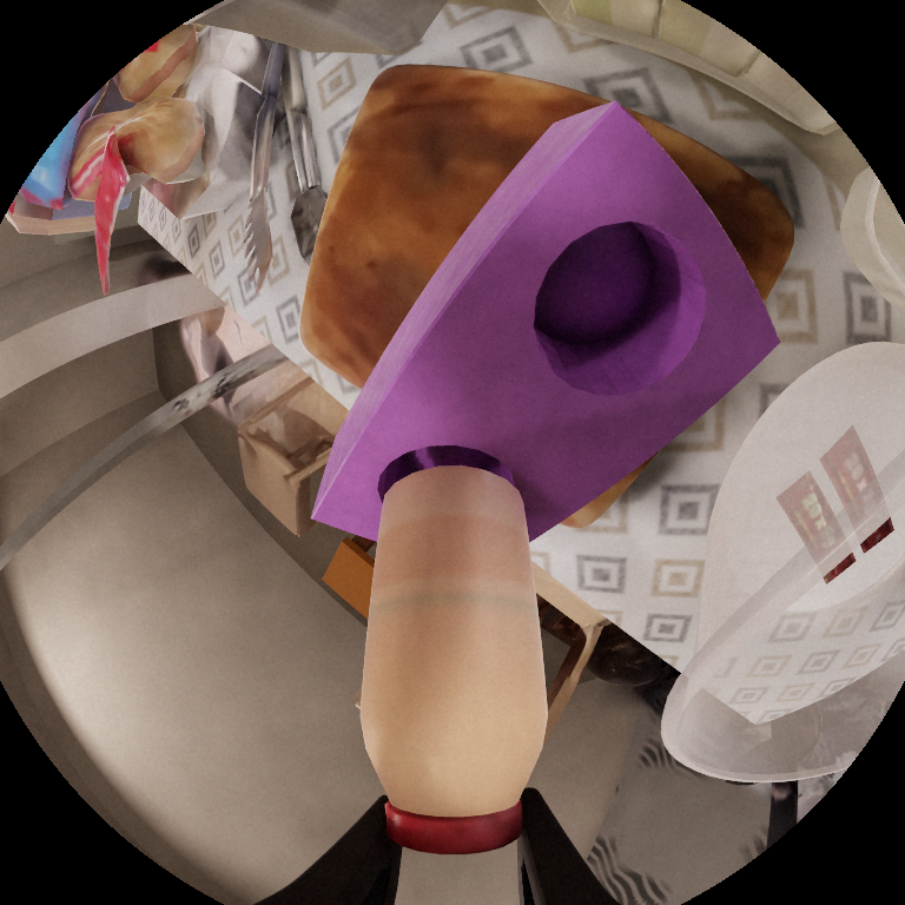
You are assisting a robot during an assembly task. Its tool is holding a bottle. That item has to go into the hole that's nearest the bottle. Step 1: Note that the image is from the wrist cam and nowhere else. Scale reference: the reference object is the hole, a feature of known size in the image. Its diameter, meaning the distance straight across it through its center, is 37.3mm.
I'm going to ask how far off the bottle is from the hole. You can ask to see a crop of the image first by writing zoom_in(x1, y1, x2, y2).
zoom_in(160, 330, 720, 890)
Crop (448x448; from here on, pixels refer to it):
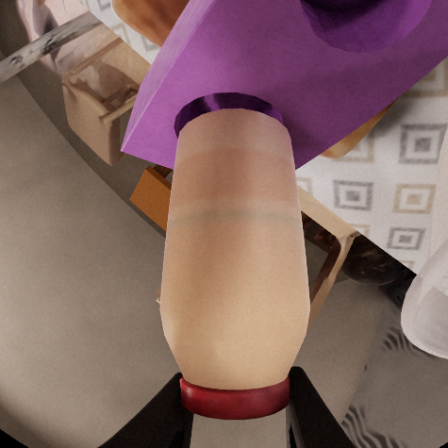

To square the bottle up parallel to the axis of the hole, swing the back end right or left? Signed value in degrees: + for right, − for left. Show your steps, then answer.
Leading end at (234, 139)
50 mm back along its center line: (234, 298)
If it were straight, that would be at (235, 298)
The difference has a component of 0.7 px left
At about 4.02 px/mm, that's 0.7 / 4.02 = 0.2 mm
Its back end leans asin(0.2 / 50) = 0° that way
Answer: 0
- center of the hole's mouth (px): (228, 131)
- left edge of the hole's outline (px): (174, 131)
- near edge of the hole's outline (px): (228, 91)
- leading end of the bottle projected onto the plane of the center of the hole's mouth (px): (234, 131)
